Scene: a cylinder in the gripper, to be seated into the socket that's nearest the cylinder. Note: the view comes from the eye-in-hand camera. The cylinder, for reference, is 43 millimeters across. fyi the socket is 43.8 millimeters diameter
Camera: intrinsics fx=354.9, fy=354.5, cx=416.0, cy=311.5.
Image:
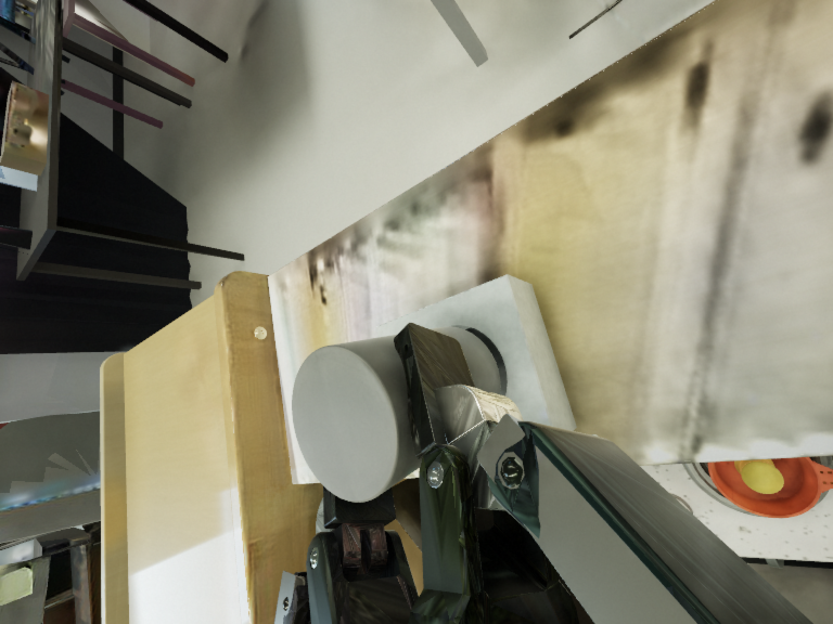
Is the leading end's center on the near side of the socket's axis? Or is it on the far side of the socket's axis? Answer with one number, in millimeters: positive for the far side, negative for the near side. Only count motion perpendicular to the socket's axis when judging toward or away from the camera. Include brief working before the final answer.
Leading end at [452, 378], socket at [457, 377]
Gap along the axis ≈ 3.8 mm
Pushed straight in, it lands at [456, 377]
Its miss has a component of 0.7 px to the far side
Scale that way ≈ 2.07 px/mm
Offset = 0.7 / 2.07 = 0.3 mm
Final answer: 0.3
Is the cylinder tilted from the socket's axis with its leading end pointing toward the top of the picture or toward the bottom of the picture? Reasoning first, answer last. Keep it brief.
Leading end at [452, 378]
50 mm back along its center line: [366, 411]
If it were straight, that would be at [369, 392]
The difference has a component of 18.7 px toward the bottom of the picture
At about 3.42 px/mm, that's 18.7 / 3.42 = 5.5 mm
Its rear end leans asin(5.5 / 50) = 6° that way, so its leading end points toward the top of the picture
Final answer: Up
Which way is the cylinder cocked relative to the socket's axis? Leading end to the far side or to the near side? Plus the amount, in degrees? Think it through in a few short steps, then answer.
Leading end at [452, 378]
50 mm back along its center line: [366, 411]
If it were straight, that would be at [369, 392]
The difference has a component of 5.9 px to the far side
At about 2.44 px/mm, that's 5.9 / 2.44 = 2.4 mm
Its rear end leans asin(2.4 / 50) = 3° that way, so its leading end points to the near side
Final answer: 3° to the near side
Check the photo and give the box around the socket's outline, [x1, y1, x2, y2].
[415, 325, 507, 430]
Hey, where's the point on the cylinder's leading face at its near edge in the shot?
[499, 370]
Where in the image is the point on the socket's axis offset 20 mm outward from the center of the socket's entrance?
[431, 381]
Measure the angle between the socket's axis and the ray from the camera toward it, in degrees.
29
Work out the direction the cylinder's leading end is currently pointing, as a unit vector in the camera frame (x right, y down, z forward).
[0.59, -0.05, 0.80]
